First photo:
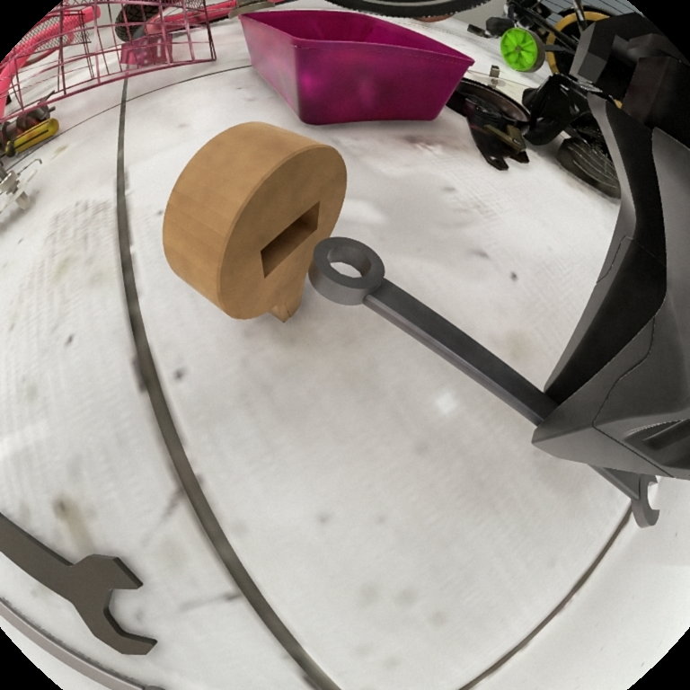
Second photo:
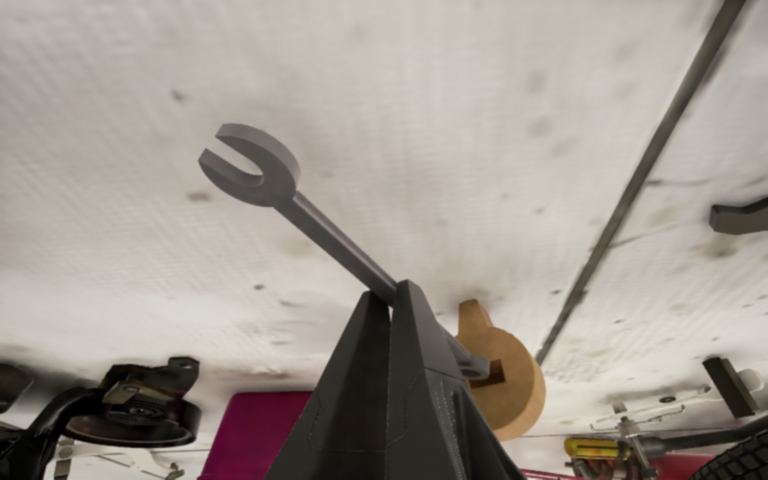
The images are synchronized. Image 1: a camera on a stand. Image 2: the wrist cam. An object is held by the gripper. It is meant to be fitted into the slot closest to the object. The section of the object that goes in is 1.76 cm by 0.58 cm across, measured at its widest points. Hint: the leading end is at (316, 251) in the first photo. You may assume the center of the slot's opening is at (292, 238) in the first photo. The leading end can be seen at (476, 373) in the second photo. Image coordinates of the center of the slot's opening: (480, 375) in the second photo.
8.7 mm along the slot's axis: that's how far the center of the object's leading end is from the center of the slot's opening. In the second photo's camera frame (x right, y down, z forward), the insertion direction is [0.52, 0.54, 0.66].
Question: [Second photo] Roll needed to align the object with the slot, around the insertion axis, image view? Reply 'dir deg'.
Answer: ccw 13

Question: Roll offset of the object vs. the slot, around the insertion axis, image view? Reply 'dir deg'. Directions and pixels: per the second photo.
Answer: cw 13

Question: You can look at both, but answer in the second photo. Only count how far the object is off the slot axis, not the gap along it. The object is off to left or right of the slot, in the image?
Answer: Right

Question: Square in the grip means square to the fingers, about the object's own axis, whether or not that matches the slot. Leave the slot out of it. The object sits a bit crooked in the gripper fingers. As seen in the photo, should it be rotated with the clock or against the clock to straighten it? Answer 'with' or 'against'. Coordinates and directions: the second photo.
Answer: against

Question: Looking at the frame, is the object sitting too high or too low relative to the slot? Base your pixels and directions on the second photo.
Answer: Too low

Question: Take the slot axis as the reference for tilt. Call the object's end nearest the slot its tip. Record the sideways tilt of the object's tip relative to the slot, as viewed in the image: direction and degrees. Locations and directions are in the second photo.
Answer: Right, 2°

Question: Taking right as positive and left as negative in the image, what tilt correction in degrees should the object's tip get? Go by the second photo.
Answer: -2°

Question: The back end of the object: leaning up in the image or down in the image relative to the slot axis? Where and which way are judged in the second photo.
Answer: up

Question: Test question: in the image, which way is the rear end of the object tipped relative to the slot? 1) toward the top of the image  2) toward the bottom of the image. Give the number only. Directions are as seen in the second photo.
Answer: 1
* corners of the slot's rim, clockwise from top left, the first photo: (260, 251), (320, 200), (317, 228), (264, 278)
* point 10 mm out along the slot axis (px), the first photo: (322, 256)
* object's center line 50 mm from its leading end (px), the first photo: (487, 363)
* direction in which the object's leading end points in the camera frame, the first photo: [-0.83, -0.55, 0.06]
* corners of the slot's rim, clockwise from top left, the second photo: (456, 369), (500, 358), (505, 381), (460, 391)
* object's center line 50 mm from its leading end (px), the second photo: (426, 329)
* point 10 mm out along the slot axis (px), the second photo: (472, 368)
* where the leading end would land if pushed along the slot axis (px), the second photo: (483, 379)
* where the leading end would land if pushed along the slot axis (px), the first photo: (289, 235)
